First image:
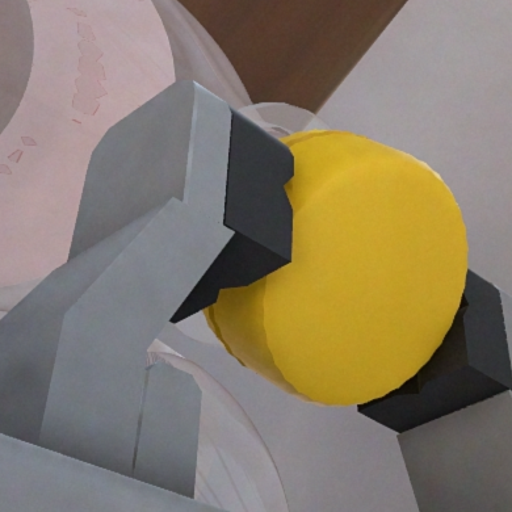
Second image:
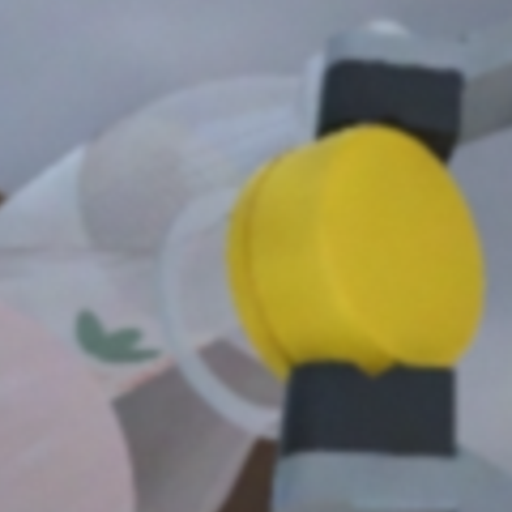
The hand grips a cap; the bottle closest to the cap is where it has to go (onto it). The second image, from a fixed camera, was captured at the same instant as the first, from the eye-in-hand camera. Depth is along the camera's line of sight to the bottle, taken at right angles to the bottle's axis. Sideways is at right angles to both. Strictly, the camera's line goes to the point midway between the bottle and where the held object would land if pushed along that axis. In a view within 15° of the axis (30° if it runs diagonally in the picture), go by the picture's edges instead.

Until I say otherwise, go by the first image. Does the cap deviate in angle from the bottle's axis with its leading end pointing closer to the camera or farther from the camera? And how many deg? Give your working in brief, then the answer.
If it were straight, the cap would be seen about 47° from end-on
It's seen about 37° from end-on
Its rear end leans 47 - 37 = 10° closer to the camera, so its leading end points farther from the camera
Final answer: farther, 10°
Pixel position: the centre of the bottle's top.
(264, 229)
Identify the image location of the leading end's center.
(307, 249)
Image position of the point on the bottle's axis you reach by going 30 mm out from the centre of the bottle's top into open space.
(433, 309)
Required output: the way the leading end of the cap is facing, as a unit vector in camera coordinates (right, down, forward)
[-0.61, -0.15, 0.78]
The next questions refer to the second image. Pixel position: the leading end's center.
(323, 274)
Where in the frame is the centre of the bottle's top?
(273, 303)
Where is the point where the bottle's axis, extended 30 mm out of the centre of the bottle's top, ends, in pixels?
(455, 197)
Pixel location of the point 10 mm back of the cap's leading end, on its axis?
(384, 253)
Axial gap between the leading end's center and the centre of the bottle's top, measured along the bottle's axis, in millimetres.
8.8 mm
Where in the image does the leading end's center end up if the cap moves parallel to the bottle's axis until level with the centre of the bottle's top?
(273, 303)
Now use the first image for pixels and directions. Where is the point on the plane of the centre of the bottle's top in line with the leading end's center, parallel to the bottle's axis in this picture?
(263, 229)
